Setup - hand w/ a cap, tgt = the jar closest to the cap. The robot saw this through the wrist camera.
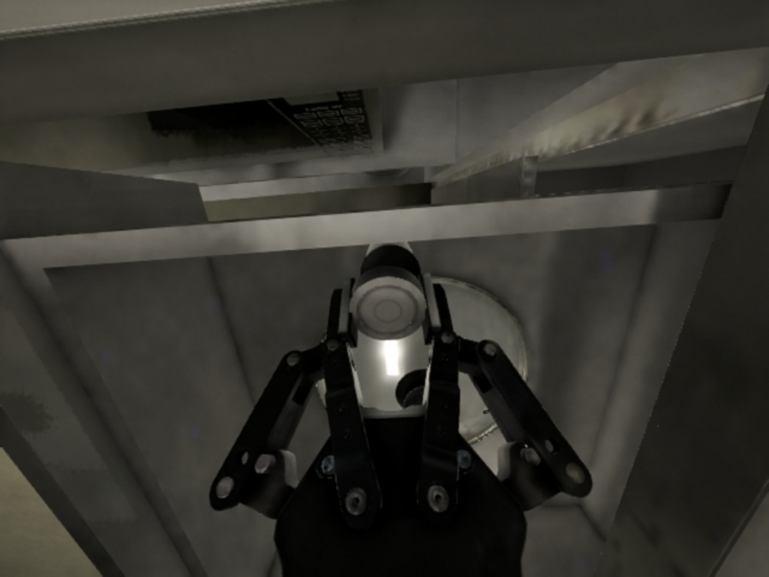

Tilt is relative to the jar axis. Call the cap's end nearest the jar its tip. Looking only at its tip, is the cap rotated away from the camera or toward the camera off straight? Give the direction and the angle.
Toward the camera, 12°
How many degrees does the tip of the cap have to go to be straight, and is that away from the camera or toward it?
12°, away from the camera
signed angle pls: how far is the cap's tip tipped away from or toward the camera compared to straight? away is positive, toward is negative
-12°
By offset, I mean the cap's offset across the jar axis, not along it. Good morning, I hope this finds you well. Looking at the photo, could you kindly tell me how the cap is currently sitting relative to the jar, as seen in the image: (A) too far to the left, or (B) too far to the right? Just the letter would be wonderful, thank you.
A
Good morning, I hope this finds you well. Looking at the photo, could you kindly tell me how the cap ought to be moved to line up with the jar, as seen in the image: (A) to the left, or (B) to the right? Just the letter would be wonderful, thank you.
B
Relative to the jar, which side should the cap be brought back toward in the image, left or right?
Right
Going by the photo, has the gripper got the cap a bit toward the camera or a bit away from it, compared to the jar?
A bit away from the camera, 5.6 mm.
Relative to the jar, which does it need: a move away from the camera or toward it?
toward
